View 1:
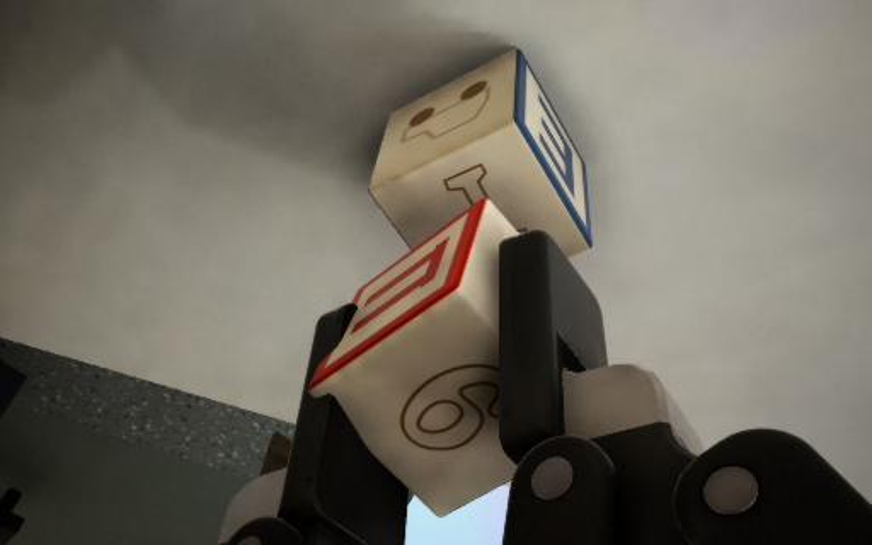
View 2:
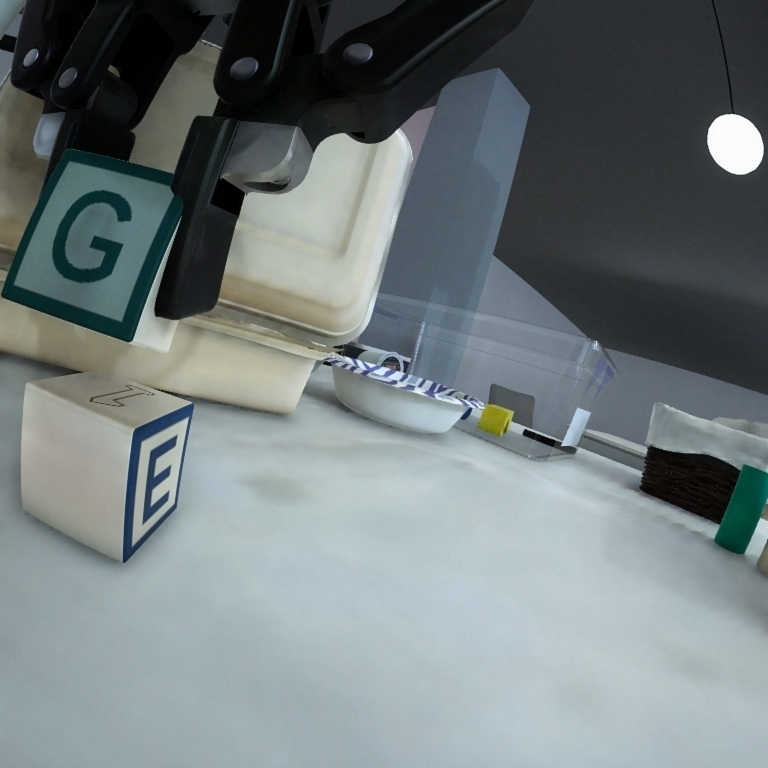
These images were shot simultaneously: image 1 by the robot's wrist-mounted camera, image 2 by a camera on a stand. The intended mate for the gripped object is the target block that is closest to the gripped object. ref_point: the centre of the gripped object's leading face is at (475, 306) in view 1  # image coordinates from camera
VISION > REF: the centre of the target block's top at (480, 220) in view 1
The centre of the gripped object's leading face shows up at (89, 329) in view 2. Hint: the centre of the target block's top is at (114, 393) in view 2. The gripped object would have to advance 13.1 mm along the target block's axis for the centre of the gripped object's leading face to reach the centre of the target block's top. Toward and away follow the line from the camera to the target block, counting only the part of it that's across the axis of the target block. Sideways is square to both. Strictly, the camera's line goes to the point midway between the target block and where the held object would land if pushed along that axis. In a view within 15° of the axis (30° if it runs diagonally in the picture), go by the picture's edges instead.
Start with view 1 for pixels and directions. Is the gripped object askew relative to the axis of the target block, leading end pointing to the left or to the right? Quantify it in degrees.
Right, 5°

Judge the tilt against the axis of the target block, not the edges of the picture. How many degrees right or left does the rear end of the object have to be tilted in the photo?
5° right.

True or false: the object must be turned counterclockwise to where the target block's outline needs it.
False

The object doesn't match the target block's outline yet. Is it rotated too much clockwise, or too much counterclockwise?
It's rotated too much counterclockwise.

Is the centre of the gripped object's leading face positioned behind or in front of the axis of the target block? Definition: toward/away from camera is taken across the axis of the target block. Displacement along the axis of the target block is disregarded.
Behind

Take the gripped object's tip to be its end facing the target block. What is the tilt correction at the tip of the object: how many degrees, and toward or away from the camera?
8° toward the camera

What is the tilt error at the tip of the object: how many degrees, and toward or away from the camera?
8° away from the camera

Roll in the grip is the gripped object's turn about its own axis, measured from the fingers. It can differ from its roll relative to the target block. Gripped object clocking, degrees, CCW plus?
+13°

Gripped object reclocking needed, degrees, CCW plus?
-13°

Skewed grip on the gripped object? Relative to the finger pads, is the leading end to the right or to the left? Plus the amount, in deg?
Left, 2°
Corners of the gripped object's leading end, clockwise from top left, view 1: (356, 289), (486, 193), (599, 323), (466, 404)
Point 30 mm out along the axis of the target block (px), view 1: (470, 332)
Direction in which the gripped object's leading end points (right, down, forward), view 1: [0.18, -0.47, 0.86]
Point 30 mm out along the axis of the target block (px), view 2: (146, 256)
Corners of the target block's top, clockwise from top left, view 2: (22, 380), (100, 368), (196, 402), (136, 430)
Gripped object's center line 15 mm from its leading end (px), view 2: (115, 258)
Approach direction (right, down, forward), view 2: [-0.30, 0.95, 0.09]
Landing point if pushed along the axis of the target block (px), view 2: (78, 391)
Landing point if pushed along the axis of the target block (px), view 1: (480, 260)
